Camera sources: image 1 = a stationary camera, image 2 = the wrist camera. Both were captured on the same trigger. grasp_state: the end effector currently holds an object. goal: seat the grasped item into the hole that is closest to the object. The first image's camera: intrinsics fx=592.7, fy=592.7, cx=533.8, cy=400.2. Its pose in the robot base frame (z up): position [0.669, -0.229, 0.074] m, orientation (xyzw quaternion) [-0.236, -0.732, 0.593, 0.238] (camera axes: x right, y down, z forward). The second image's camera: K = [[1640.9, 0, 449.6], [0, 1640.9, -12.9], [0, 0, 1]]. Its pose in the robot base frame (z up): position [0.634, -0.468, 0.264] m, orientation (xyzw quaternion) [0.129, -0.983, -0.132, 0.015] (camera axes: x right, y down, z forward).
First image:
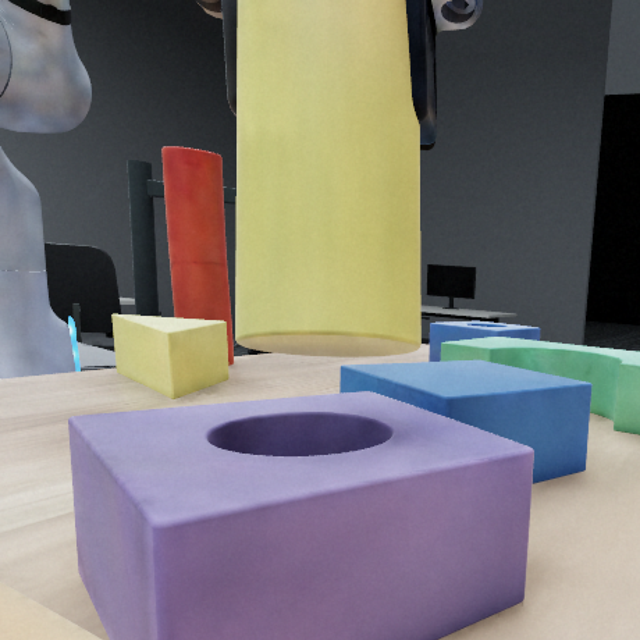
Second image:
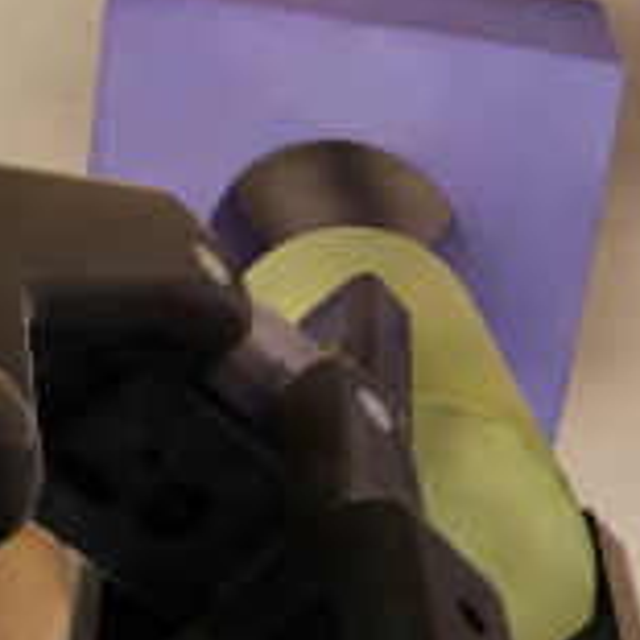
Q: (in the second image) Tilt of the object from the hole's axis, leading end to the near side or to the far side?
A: Far side
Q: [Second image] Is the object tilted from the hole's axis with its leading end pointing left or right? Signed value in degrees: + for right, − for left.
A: -6
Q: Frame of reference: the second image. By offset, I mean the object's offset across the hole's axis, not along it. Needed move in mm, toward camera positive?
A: 5.3 mm
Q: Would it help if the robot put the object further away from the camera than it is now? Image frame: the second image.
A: No
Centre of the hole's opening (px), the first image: (304, 431)
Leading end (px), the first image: (332, 347)
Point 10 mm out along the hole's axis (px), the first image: (304, 388)
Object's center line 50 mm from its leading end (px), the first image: (333, 125)
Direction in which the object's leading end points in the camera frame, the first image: [0.01, 1.00, -0.04]
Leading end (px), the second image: (347, 361)
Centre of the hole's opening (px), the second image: (334, 262)
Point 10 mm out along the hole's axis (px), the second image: (329, 291)
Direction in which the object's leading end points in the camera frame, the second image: [-0.13, -0.07, 0.99]
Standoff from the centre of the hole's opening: 19.8 mm
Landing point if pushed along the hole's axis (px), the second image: (356, 297)
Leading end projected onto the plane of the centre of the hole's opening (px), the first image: (332, 434)
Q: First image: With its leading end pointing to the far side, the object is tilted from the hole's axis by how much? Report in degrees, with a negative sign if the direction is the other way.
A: -14
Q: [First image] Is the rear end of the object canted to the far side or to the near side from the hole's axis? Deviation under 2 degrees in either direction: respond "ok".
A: Far side
